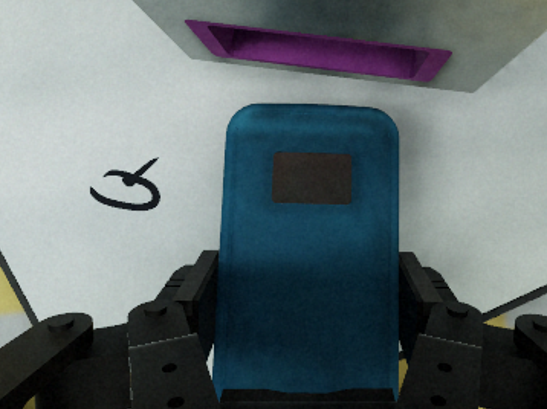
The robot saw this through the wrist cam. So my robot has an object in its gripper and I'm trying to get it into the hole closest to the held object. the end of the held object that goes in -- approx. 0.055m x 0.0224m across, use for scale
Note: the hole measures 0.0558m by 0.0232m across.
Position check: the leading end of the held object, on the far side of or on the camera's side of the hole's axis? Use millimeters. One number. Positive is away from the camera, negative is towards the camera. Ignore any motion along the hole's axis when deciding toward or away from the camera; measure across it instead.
32.9
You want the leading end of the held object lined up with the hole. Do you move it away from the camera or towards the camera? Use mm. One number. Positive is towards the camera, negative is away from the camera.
32.9
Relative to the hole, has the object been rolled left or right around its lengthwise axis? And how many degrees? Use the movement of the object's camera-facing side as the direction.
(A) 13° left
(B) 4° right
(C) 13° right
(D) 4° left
B
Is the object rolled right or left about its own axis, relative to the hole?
right
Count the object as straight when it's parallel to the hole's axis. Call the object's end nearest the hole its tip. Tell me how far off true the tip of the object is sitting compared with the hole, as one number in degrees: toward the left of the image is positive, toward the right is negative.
6°
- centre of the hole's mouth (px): (319, 53)
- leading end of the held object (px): (314, 110)
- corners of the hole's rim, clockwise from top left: (205, 24), (430, 51), (414, 78), (228, 55)
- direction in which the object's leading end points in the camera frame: [0.02, -0.99, 0.14]
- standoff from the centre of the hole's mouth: 8.8 mm
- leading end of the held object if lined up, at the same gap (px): (314, 85)
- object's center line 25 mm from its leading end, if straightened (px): (304, 183)
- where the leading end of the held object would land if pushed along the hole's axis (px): (317, 85)
